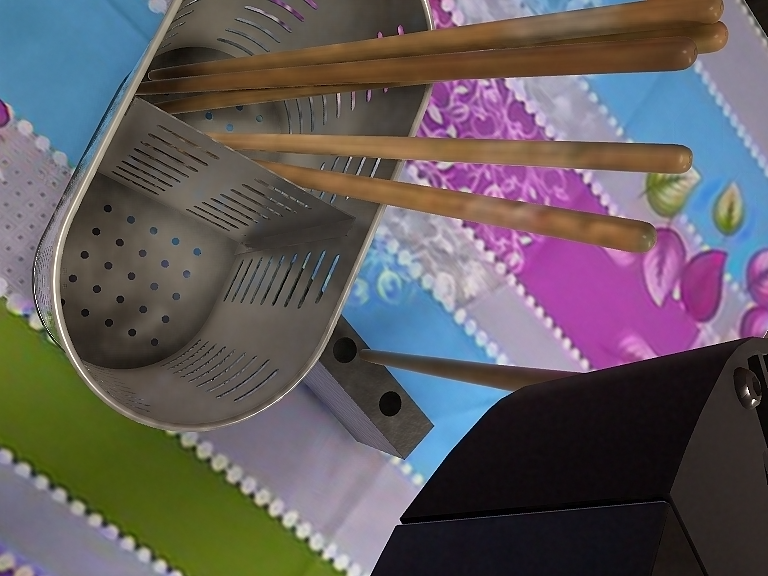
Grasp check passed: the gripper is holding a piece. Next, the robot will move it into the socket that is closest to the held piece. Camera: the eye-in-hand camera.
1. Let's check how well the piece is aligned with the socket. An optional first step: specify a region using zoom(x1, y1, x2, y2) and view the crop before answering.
zoom(320, 300, 420, 400)
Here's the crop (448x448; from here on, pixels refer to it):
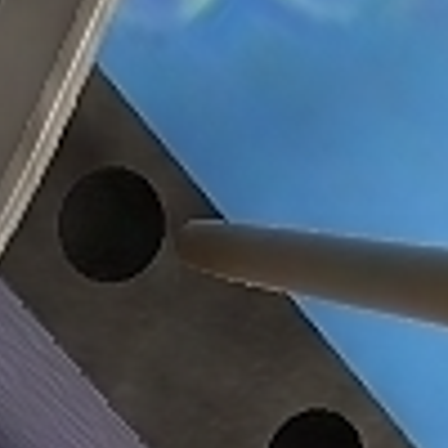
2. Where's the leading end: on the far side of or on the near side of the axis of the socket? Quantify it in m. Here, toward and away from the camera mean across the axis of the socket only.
far side, 0.0069 m
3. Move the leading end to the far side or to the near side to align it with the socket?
near side
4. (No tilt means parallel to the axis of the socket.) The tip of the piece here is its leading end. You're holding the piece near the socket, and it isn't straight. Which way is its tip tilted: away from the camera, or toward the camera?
away
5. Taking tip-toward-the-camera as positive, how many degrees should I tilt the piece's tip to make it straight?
9 degrees
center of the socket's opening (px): (111, 225)
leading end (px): (190, 243)
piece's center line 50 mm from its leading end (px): (374, 271)
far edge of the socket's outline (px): (164, 233)
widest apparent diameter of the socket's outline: 118 px
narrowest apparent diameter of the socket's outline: 106 px
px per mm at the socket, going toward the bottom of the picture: 11.1
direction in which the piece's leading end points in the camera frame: [-0.31, 0.04, 0.95]
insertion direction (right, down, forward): [-0.45, 0.01, 0.89]
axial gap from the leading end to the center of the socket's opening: 0.0025 m
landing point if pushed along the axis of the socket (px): (178, 241)
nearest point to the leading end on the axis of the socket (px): (123, 226)
